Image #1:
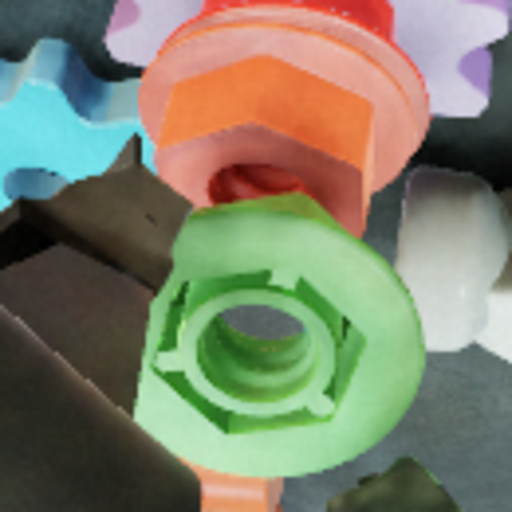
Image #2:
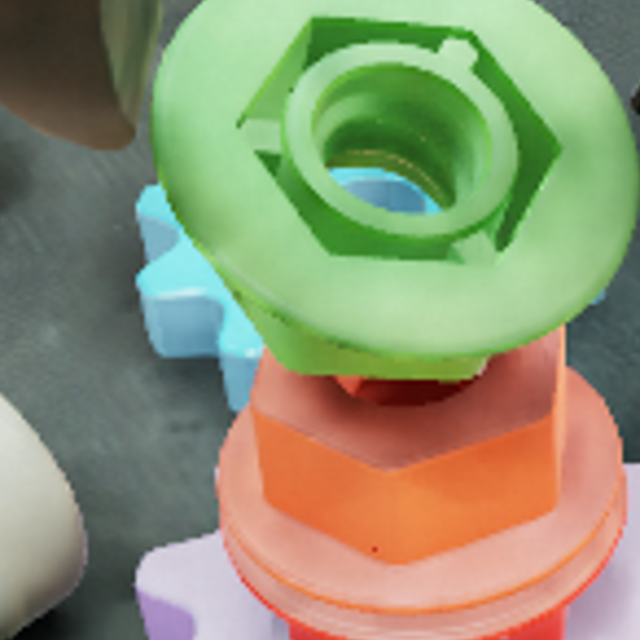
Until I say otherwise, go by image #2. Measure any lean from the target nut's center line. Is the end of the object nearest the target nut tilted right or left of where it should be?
left
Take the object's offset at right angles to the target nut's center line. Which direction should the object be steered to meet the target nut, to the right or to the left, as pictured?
It should be steered to the right.
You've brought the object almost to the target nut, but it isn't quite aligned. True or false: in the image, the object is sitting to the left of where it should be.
True
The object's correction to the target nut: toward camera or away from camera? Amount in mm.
Away from camera, 1.9 mm.
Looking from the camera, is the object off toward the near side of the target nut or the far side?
Near side
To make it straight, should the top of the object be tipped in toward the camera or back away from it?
It should be tipped 20 degrees back away from the camera.
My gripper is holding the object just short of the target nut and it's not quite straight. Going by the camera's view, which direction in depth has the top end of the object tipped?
Toward the camera
